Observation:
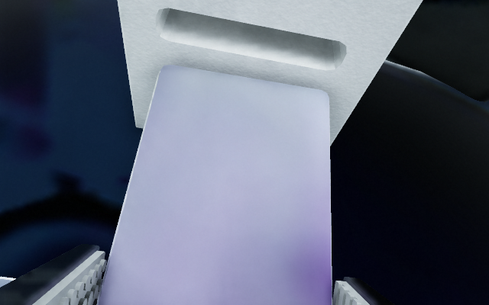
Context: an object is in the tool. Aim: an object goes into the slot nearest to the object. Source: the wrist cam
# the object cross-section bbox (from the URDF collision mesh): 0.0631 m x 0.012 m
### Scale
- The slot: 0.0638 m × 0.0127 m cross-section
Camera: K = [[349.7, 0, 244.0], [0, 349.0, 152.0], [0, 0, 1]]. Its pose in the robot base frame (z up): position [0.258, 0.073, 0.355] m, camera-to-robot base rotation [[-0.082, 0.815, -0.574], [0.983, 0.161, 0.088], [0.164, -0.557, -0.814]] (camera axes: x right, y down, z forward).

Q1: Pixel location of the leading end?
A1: (245, 82)
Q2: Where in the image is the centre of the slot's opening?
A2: (252, 41)
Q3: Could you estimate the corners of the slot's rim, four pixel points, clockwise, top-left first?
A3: (154, 5), (351, 43), (337, 72), (156, 38)
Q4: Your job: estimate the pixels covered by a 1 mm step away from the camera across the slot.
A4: 2.5
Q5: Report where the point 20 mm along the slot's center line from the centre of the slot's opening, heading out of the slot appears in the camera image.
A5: (247, 83)
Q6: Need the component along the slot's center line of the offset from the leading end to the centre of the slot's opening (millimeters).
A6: 0.9
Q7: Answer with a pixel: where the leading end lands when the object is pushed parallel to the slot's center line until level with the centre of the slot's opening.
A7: (246, 81)
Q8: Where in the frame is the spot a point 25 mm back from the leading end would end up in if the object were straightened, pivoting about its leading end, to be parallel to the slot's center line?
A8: (239, 135)
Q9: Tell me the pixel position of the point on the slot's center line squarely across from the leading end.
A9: (252, 42)
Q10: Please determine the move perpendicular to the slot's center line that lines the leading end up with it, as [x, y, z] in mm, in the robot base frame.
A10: [0.0, -1.1, 18.2]
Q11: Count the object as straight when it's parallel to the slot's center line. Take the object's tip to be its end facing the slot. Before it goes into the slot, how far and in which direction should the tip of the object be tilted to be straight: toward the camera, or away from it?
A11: 8° away from the camera
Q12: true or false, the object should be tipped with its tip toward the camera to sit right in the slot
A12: false
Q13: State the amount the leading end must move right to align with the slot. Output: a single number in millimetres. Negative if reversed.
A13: +0.5
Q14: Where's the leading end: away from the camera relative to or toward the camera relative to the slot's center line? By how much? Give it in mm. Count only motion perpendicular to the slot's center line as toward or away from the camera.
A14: 18.2 mm away
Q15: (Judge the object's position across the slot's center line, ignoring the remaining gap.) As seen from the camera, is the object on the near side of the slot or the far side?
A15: far
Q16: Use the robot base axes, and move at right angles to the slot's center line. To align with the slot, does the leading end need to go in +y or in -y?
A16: -y
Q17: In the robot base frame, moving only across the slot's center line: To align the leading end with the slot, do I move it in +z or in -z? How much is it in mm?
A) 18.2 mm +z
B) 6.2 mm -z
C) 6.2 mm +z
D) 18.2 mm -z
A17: A
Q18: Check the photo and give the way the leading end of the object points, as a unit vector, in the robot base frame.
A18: [-0.99, -0.01, 0.14]
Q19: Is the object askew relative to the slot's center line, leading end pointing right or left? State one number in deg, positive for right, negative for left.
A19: 0
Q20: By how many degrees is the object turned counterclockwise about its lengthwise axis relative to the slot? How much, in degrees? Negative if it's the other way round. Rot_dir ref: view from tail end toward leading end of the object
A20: 0
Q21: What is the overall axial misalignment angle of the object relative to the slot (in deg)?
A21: 8
